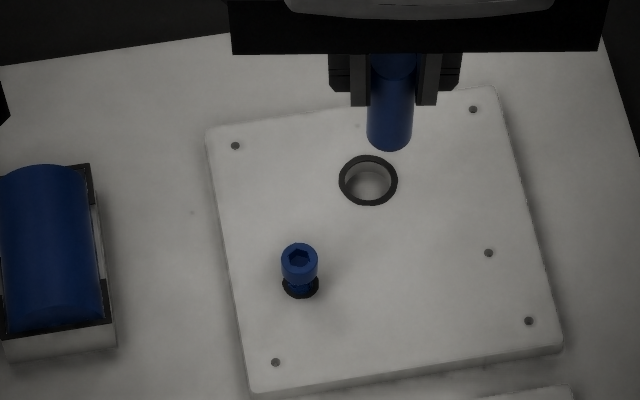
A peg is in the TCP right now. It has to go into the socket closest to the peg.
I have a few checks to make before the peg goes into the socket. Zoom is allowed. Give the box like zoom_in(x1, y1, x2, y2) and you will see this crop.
zoom_in(260, 0, 510, 250)
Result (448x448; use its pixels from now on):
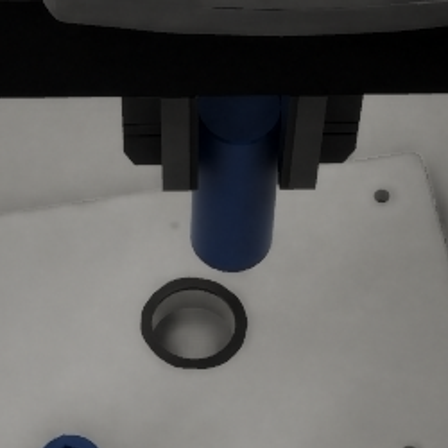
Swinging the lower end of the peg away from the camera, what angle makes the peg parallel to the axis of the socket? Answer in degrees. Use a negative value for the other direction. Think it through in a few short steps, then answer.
Lower end at (231, 237)
30 mm back along its center line: (236, 161)
If it were straight, that would be at (236, 152)
The difference has a component of 9.2 px toward the camera
At about 4.41 px/mm, that's 9.2 / 4.41 = 2.1 mm
Its top leans asin(2.1 / 30) = 4° that way, so its lower end points away from the camera
=> -4
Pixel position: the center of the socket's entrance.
(193, 322)
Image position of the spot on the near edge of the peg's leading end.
(229, 273)
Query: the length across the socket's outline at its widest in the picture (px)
83 px
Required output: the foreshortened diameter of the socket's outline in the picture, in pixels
71 px
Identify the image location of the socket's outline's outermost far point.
(195, 287)
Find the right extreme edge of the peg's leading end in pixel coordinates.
(272, 239)
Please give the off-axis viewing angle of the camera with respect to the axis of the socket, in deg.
31 degrees
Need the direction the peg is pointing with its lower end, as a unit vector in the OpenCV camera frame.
[0.00, 0.44, 0.90]
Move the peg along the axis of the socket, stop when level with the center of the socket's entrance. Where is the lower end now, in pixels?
(225, 325)
